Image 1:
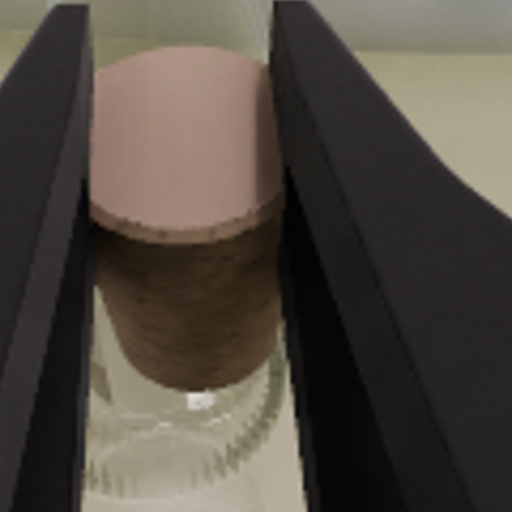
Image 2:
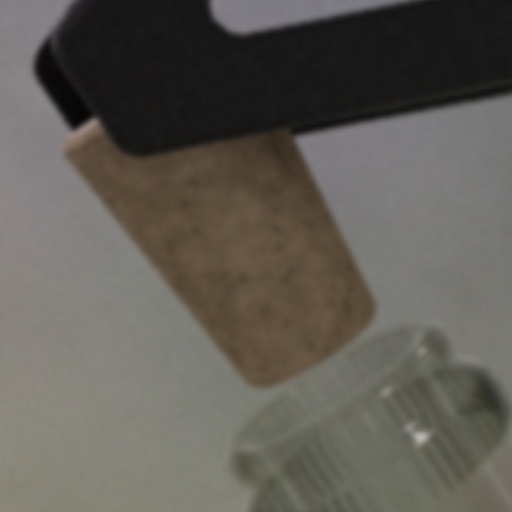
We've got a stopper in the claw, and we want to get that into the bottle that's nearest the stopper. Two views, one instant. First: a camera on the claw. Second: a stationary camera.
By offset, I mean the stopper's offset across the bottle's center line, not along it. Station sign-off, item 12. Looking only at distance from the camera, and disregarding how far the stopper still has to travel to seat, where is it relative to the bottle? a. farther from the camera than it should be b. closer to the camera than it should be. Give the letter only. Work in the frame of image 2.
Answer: a

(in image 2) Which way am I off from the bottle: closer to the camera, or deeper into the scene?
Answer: Deeper into the scene.

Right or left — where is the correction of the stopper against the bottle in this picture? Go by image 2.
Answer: Left

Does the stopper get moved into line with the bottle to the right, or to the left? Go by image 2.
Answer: left

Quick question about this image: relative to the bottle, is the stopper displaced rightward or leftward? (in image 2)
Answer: It's displaced rightward.
